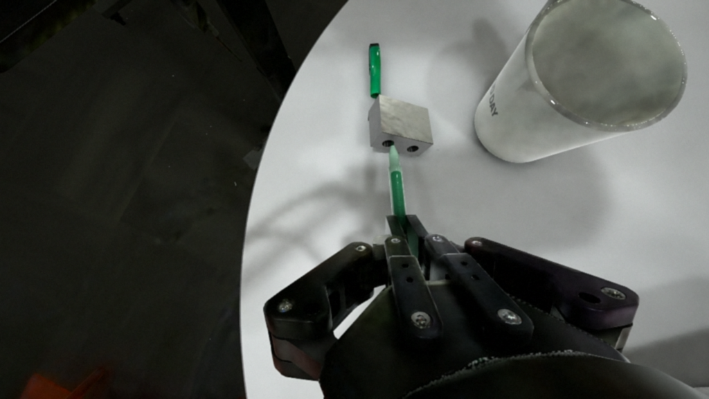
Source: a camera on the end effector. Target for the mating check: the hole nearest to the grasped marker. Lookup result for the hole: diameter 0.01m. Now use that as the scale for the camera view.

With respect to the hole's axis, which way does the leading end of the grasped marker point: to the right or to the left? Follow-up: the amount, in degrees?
0°
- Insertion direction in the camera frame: [-0.02, -0.93, 0.36]
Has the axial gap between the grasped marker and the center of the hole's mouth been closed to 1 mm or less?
Yes
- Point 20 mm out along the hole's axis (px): (389, 164)
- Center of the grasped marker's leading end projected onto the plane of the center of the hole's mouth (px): (392, 141)
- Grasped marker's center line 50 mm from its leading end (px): (397, 198)
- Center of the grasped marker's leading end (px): (392, 141)
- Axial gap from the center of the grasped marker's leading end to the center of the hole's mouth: 0.1 mm
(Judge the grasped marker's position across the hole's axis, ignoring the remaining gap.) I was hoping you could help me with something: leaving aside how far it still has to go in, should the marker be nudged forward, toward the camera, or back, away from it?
back
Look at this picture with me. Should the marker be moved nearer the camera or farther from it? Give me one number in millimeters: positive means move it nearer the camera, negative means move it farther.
-2.9 mm
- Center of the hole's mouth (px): (388, 143)
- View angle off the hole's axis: 57°
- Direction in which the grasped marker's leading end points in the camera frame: [-0.03, -0.93, 0.36]
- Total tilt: 1°
